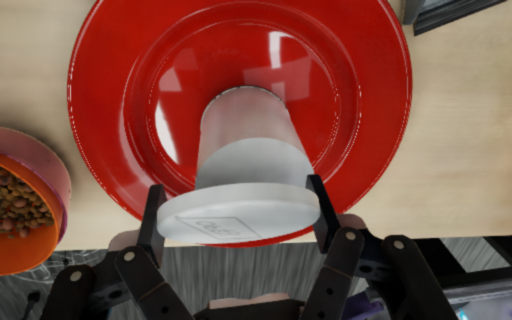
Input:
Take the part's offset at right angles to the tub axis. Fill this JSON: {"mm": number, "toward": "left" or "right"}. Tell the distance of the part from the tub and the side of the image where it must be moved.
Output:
{"mm": 10.4, "toward": "right"}
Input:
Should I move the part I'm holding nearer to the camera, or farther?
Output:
I should move it farther.
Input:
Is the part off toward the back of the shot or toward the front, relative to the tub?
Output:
Toward the front
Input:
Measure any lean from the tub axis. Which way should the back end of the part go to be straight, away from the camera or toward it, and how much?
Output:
Toward the camera, 32 degrees.
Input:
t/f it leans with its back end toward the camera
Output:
false
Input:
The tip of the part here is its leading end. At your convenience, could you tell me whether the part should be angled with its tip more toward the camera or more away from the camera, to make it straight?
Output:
Away
